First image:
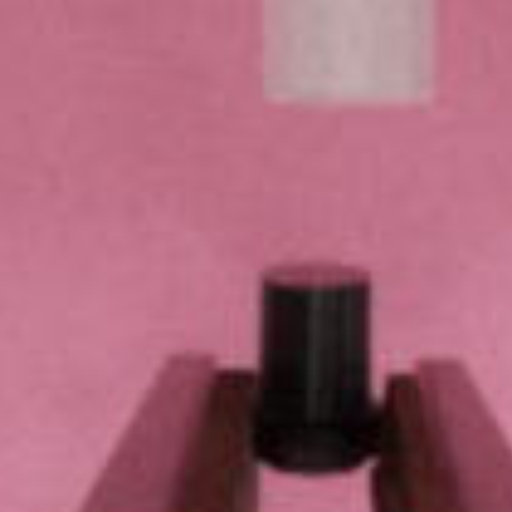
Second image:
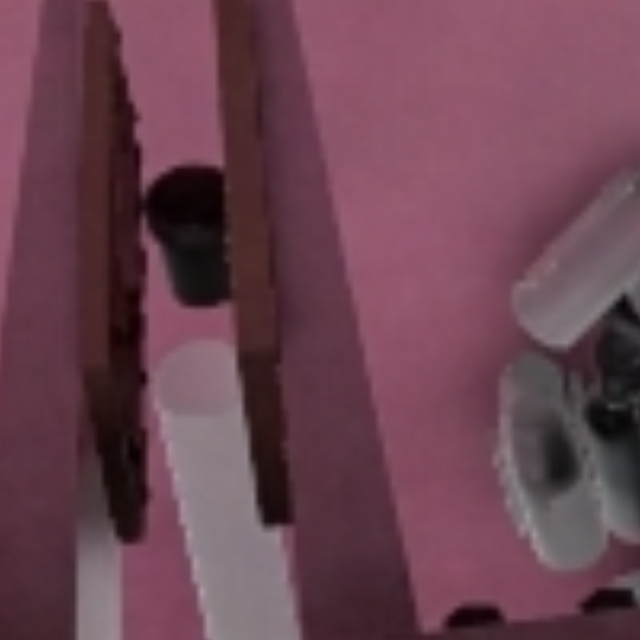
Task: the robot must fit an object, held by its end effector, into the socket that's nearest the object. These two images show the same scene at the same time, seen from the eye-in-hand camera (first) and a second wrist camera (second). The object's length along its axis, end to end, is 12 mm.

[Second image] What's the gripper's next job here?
Shift the object 2.1 mm left and 2.2 mm towards the camera. Then guide it straight in.
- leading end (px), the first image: (315, 274)
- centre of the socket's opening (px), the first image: (347, 98)
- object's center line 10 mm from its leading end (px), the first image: (315, 427)
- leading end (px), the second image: (205, 280)
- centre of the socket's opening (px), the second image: (202, 378)
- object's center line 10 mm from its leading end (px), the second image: (192, 205)
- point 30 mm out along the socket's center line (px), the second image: (157, 153)
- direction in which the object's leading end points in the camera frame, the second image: [0.07, 0.75, 0.66]
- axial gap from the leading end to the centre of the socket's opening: 10.8 mm
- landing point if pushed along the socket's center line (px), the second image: (220, 356)
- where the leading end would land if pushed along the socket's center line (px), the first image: (315, 95)
